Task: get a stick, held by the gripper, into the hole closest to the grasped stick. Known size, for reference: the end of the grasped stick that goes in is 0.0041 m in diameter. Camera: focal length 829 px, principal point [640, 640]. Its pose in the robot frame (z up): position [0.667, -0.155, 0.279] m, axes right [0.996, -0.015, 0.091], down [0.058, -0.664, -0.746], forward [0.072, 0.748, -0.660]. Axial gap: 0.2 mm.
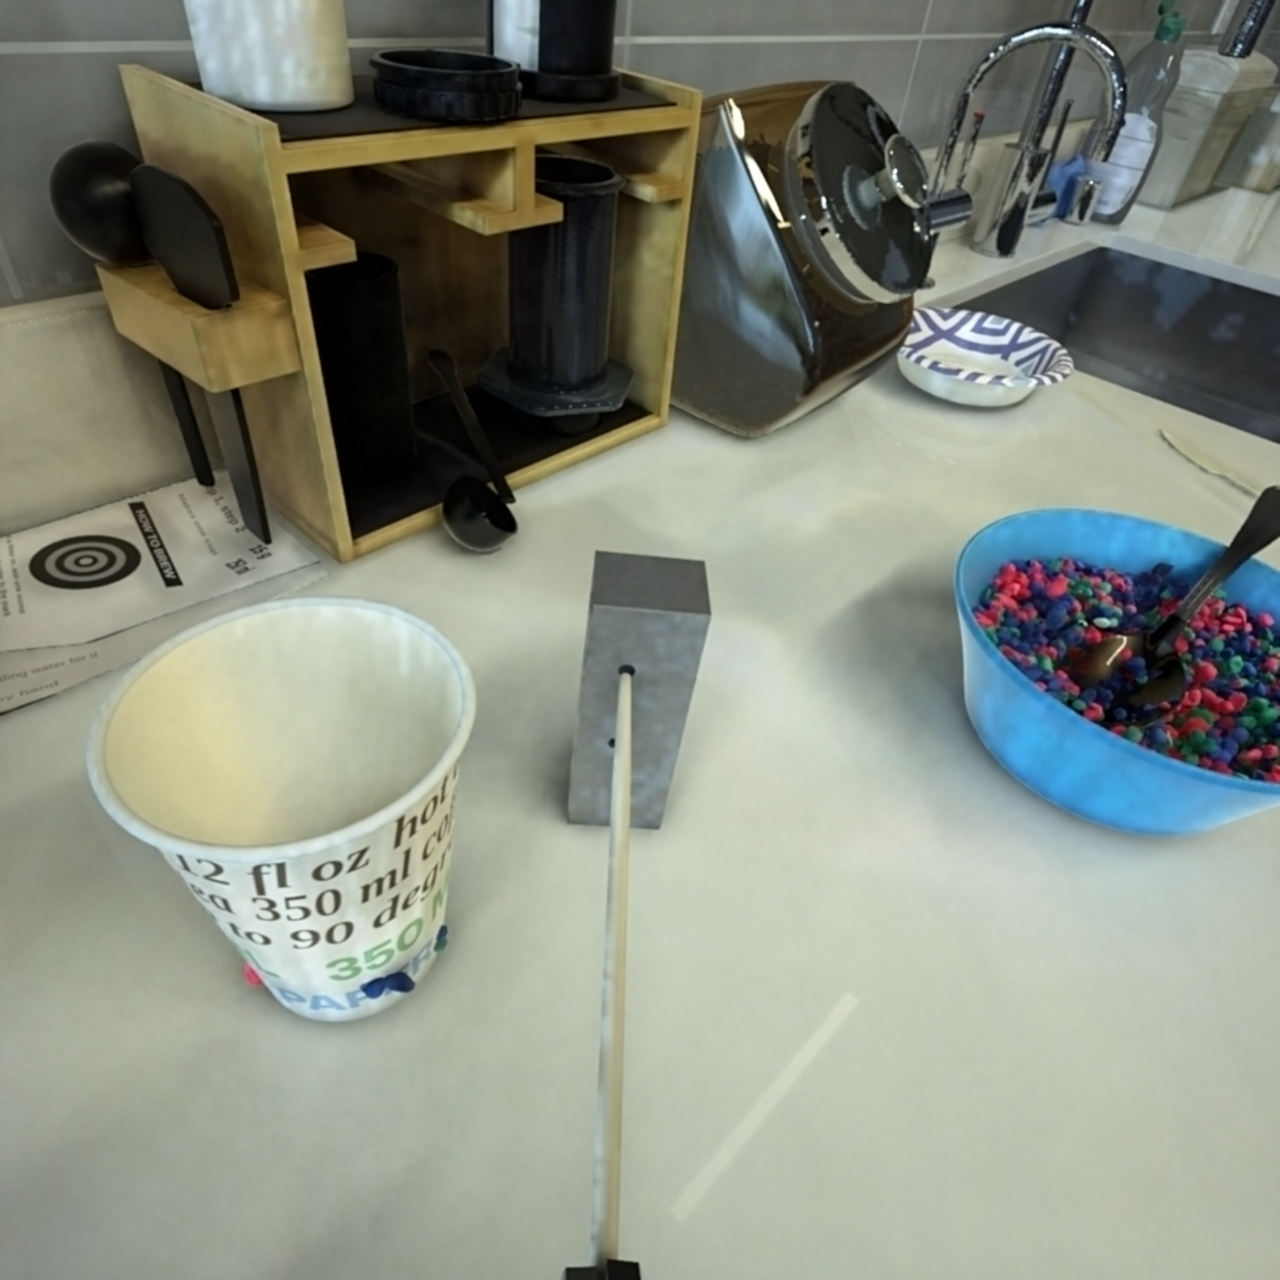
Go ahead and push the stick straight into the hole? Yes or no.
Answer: No. Move the stick 2.0 mm toward the camera. Then push it straight in.
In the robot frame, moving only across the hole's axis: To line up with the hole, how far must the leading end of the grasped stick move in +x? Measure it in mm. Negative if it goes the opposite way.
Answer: 0.2
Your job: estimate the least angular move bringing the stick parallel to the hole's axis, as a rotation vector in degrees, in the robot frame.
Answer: [1, 0, 2]
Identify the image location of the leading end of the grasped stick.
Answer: [625, 676]
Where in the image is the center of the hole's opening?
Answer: [626, 671]
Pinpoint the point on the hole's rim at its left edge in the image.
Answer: [617, 671]
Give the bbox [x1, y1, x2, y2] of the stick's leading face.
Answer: [620, 672, 630, 679]
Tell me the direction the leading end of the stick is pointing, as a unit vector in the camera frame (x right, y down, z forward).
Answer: [0.01, -0.65, 0.76]
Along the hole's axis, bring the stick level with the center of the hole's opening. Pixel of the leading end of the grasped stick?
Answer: [625, 675]
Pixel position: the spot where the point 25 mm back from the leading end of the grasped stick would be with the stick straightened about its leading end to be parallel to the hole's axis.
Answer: [625, 733]
